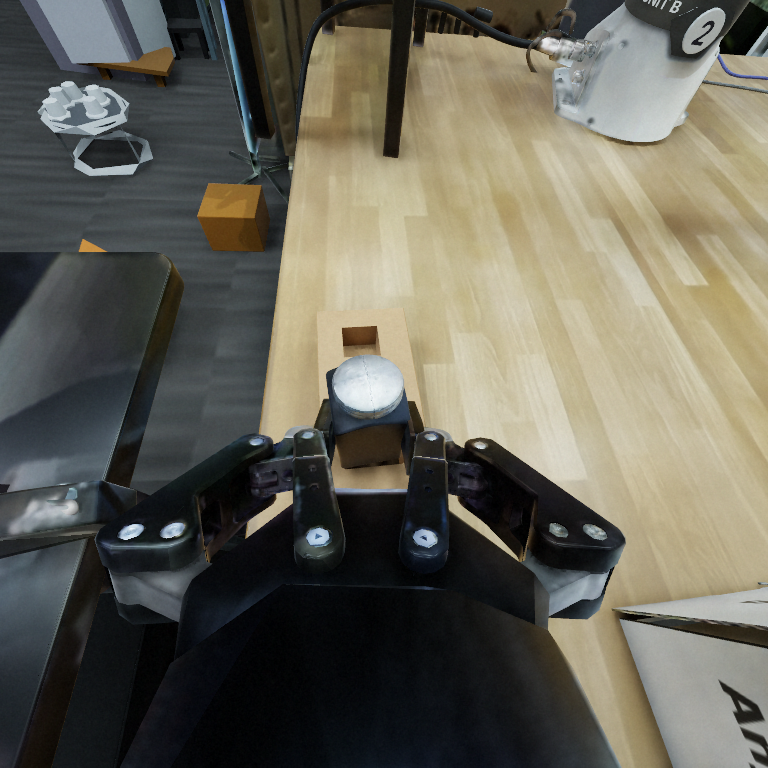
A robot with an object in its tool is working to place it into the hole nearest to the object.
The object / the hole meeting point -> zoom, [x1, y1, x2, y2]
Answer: [310, 340, 480, 510]
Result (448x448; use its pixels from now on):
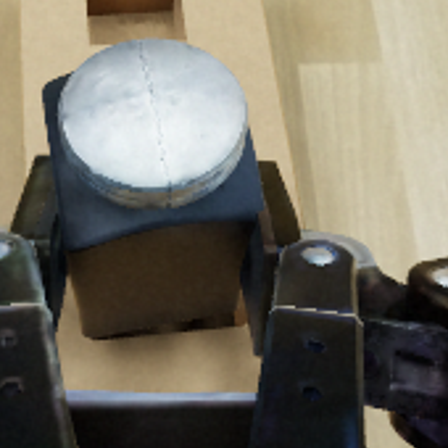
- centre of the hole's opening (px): [160, 256]

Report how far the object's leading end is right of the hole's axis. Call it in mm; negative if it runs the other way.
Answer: -3
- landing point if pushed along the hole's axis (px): [147, 253]

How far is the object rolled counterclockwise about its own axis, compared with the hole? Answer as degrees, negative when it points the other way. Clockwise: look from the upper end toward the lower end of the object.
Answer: 5

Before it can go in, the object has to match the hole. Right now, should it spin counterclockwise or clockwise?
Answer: clockwise
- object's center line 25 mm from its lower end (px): [151, 208]
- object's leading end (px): [148, 252]

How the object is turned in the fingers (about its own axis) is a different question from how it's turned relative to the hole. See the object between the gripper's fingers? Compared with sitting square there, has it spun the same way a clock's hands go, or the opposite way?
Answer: It has spun the opposite way to a clock's hands, by 12°.
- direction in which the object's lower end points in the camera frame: [-0.07, 0.49, 0.87]
